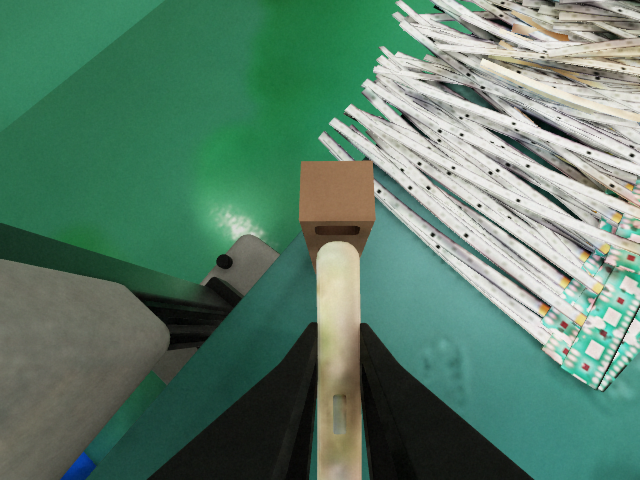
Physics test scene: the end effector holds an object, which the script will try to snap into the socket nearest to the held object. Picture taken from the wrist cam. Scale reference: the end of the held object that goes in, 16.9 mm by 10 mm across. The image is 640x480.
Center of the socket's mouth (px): [337, 230]
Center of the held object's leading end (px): [337, 241]
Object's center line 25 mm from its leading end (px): [338, 304]
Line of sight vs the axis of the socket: 71 deg
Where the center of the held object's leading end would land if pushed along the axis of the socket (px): [337, 226]
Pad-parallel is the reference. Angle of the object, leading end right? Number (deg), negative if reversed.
0
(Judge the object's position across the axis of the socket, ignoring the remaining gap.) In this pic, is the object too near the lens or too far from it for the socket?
Too near
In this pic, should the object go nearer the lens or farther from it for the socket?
Farther
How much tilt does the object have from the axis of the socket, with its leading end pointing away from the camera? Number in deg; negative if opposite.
-15
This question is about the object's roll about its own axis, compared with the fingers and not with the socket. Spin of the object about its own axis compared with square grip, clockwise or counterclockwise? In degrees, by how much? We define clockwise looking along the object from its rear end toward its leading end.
2 deg clockwise
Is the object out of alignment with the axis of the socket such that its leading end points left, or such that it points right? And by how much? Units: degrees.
0 deg
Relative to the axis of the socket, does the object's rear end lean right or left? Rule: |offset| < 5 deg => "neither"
neither
